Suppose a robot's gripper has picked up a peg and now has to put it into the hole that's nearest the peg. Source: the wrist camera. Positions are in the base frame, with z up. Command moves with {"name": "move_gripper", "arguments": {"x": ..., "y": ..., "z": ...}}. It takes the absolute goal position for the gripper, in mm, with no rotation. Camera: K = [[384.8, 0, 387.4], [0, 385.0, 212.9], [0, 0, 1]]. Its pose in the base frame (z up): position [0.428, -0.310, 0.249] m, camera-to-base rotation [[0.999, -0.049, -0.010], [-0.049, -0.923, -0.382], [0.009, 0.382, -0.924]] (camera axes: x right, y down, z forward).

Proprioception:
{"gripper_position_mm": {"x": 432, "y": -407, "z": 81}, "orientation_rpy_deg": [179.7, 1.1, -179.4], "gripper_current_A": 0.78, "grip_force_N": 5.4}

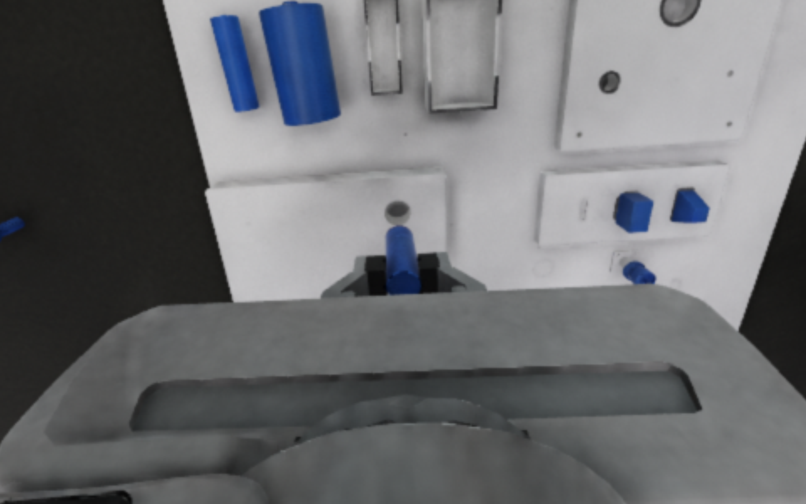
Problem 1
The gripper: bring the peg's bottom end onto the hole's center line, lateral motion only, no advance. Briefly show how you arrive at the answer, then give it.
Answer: Now at {"x": 432, "y": -407, "z": 81}
Move by {"x": 0, "y": 2, "z": 0}
x: 432 + 0 = 432
y: -407 + 2 = -405
z: 81 + 0 = 81
=> {"name": "move_gripper", "arguments": {"x": 432, "y": -405, "z": 81}}
